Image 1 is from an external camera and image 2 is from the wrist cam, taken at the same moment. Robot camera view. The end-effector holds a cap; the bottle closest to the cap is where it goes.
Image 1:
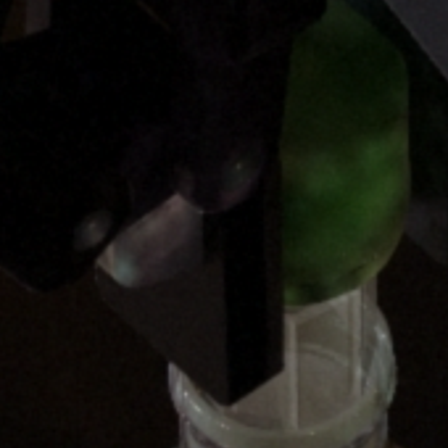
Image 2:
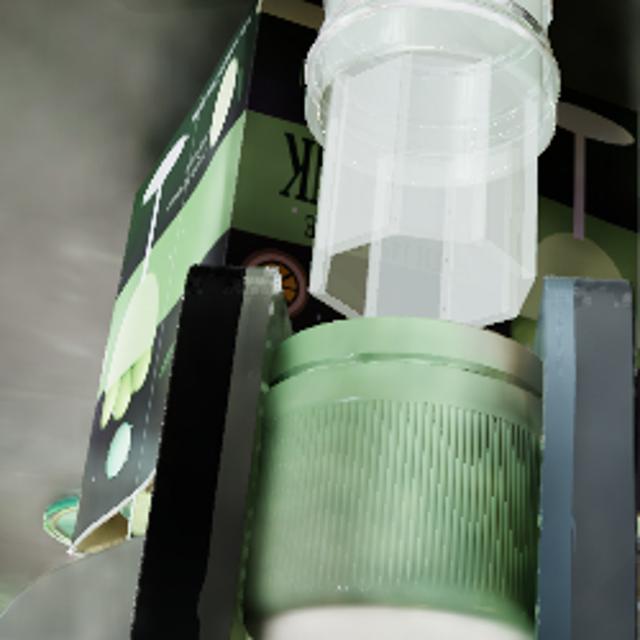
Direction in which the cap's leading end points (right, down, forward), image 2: [0.04, -0.88, 0.48]

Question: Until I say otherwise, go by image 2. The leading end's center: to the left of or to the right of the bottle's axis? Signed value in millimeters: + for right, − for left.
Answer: -0.4

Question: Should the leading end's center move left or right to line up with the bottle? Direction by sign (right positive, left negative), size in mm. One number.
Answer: 0.4
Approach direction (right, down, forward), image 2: [0.04, -0.87, 0.49]
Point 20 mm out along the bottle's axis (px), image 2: [406, 499]
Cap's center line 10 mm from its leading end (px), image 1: [285, 153]
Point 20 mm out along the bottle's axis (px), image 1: [276, 129]

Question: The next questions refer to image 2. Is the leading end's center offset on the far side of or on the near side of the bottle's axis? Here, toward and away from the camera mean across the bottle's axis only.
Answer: Far side

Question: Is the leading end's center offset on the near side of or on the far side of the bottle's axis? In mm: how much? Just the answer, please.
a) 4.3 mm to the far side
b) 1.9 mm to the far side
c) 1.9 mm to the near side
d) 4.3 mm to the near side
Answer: b
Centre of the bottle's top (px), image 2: [420, 284]
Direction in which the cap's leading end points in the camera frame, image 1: [0.00, 0.61, 0.79]
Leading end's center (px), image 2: [409, 378]

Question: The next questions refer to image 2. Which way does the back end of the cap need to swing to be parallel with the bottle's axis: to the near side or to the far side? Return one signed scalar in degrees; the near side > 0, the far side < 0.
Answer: 0.8
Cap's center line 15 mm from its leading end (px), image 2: [398, 545]
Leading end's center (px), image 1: [286, 212]
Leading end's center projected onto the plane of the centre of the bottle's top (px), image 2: [414, 294]
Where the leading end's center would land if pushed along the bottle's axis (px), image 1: [287, 261]
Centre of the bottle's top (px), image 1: [279, 248]
